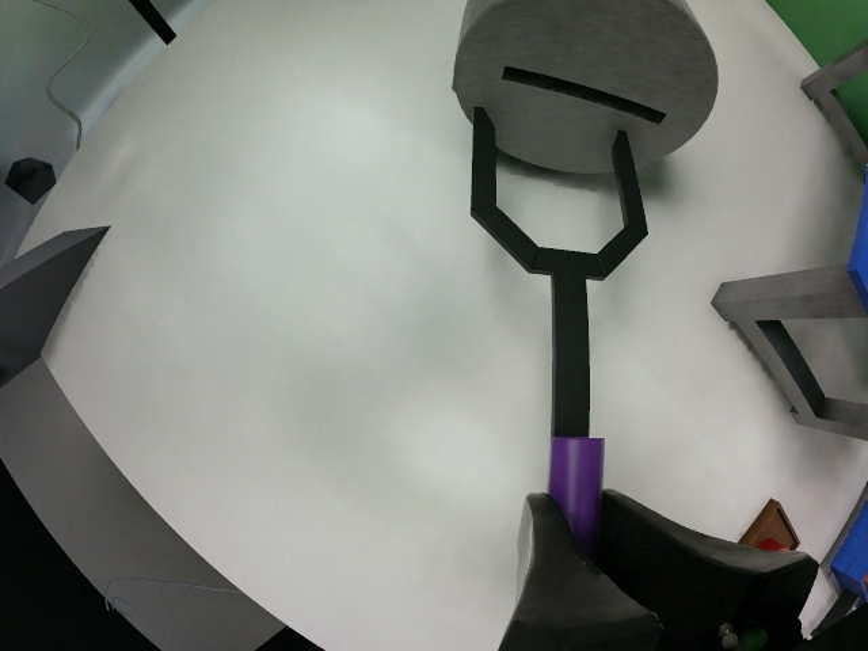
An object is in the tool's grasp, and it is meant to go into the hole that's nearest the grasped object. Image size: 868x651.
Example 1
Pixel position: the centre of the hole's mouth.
[589, 94]
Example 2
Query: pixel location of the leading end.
[552, 119]
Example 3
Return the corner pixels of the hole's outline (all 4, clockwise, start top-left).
[505, 65], [667, 114], [659, 124], [501, 79]
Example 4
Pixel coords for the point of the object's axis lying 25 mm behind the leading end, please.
[558, 162]
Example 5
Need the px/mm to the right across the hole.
2.4
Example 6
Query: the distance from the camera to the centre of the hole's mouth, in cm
18.0 cm
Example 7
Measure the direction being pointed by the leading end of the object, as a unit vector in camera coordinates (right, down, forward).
[0.07, -0.96, 0.27]
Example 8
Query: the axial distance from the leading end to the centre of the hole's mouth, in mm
3.6
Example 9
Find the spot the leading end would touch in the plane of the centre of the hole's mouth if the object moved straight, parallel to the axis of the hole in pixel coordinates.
[552, 114]
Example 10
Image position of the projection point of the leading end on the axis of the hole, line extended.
[589, 99]
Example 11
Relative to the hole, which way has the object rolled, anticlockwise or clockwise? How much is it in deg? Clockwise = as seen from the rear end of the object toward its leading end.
3 degrees anticlockwise
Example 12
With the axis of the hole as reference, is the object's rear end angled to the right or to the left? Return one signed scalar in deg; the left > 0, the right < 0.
-4
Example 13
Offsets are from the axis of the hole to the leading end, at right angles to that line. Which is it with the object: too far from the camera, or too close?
Too far from the camera, 11.4 mm.
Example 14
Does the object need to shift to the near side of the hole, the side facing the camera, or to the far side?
near
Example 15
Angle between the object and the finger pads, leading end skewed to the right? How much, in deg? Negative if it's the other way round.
0
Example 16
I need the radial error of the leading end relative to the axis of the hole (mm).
20.2
